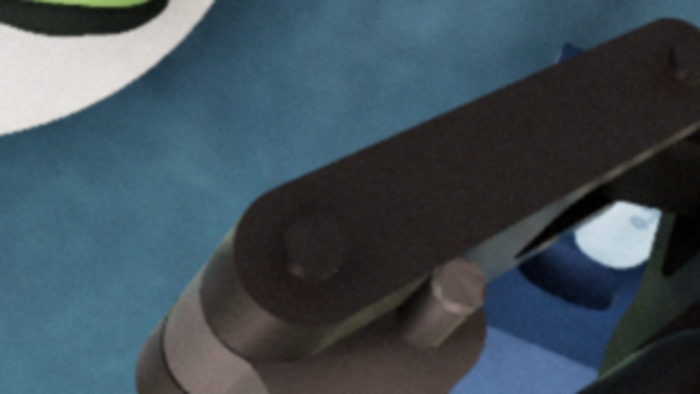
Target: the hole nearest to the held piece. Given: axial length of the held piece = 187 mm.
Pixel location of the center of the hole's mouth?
(568, 273)

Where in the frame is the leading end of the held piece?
(592, 252)

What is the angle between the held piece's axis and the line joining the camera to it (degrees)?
40 degrees

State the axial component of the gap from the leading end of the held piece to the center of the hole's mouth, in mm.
1.6 mm

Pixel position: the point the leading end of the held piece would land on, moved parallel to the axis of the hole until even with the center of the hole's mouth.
(588, 258)

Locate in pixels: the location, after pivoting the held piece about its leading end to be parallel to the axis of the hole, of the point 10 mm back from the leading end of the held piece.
(612, 215)

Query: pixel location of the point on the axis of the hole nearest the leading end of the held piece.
(571, 267)

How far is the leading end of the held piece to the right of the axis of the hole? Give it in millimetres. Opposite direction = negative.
2.0

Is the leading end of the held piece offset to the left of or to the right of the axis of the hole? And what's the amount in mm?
right, 2.0 mm

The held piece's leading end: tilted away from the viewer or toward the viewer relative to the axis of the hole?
away

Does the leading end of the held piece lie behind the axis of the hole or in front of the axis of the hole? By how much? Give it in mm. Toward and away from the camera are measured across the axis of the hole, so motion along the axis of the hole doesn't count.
behind, 5.8 mm

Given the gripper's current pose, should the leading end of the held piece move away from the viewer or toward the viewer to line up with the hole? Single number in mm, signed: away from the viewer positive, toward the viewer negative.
-5.8

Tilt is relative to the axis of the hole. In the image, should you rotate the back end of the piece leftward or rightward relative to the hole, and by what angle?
Leftward, 14°

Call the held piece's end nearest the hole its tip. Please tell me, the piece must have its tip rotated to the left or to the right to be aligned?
To the right.

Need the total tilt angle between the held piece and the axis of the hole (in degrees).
17 degrees
